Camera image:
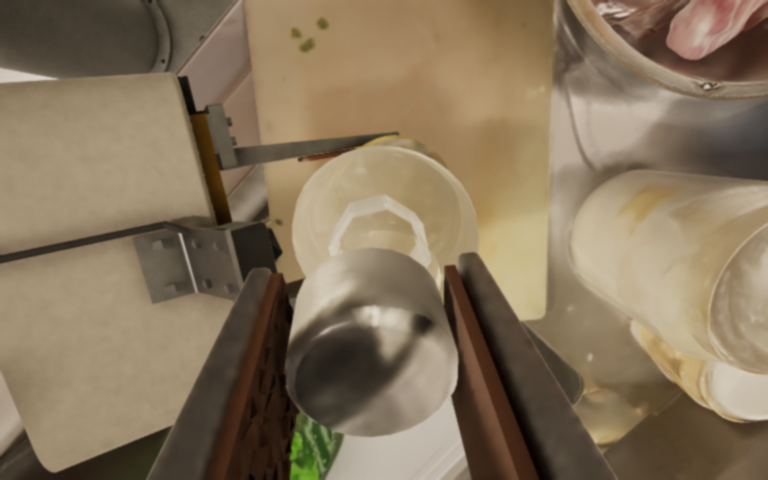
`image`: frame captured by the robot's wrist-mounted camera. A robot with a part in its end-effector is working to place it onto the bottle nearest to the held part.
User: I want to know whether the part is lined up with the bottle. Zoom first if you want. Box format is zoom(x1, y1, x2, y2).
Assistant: zoom(190, 130, 520, 460)
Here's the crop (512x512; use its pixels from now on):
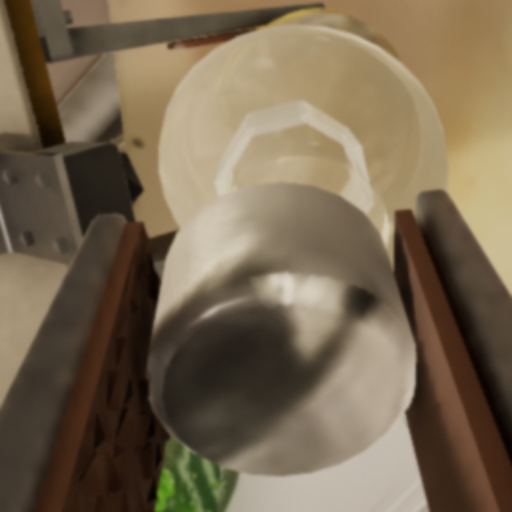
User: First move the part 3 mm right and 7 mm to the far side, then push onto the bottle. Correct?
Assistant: Not yet. That move goes the wrong way. Swing the part's tail end 15° to the near side, pivoting on its leading end. Shift the part 3 mm right and 7 mm to the near side. Then slide it straight on.
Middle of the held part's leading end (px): (278, 279)
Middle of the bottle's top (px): (294, 192)
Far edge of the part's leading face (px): (287, 362)
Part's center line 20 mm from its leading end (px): (285, 396)
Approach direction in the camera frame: [-0.05, -0.24, 0.97]
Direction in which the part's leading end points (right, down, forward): [-0.07, -0.48, 0.87]
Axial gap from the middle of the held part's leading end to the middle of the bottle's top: 15 mm
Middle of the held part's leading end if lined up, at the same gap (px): (299, 224)
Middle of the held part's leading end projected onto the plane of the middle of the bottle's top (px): (276, 241)
